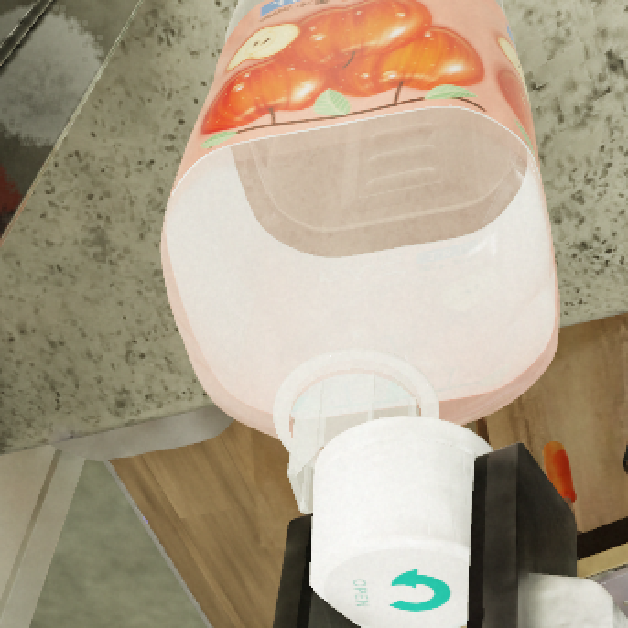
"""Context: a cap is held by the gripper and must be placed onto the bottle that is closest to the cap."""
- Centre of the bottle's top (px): (357, 485)
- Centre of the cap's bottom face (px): (405, 474)
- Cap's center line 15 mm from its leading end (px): (404, 549)
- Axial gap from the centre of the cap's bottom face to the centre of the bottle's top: 8 mm
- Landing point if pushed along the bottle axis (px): (405, 442)
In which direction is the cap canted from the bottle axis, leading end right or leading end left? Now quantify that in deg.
0.4° right
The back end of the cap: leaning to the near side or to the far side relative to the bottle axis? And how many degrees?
10.0° to the far side
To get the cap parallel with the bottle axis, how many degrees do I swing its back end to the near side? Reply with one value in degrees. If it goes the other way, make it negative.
10.0
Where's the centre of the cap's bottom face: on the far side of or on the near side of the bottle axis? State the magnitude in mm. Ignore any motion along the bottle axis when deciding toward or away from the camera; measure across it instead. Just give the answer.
11 mm to the near side
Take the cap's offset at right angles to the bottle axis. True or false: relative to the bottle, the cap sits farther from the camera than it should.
False
